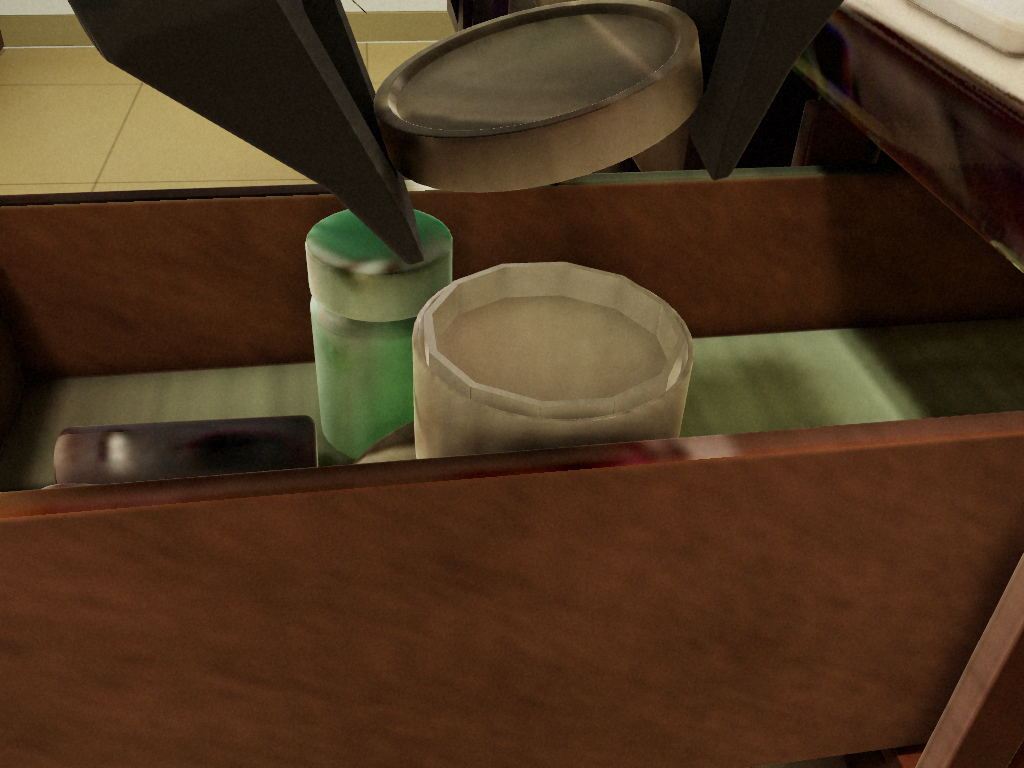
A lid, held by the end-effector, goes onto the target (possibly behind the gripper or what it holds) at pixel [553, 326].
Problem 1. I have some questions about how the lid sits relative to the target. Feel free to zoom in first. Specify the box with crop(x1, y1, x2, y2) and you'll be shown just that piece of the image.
crop(270, 0, 790, 520)
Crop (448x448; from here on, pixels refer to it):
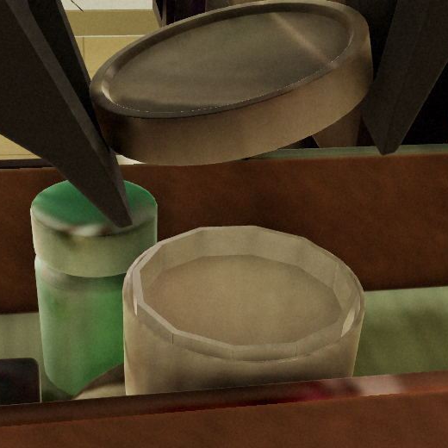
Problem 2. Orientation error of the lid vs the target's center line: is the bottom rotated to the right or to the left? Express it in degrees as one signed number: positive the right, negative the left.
15.1
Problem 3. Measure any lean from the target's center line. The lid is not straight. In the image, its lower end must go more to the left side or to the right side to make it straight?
left
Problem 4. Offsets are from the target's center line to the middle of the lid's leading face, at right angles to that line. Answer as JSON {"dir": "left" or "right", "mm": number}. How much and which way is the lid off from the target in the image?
{"dir": "left", "mm": 4}
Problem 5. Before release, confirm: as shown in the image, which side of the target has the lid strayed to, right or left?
Left
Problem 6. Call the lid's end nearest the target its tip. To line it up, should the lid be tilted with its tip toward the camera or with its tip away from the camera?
Tilt it 1.9° with its tip toward the camera.
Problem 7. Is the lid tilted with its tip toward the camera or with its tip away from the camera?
It's tilted 1.9° with its tip away from the camera.
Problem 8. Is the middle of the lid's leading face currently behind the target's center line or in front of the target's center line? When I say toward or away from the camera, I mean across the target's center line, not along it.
Behind
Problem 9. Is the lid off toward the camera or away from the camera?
away from the camera
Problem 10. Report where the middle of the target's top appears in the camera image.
(244, 281)
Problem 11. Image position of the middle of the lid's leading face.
(234, 97)
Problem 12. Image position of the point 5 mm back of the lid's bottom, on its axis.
(229, 72)
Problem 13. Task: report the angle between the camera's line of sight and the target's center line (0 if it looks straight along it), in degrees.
56.5
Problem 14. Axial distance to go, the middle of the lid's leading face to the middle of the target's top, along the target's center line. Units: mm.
35 mm
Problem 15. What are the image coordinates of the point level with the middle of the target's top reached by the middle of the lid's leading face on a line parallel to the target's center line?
(225, 252)
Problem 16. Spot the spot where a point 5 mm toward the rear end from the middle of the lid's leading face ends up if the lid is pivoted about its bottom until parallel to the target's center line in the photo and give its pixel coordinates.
(236, 71)
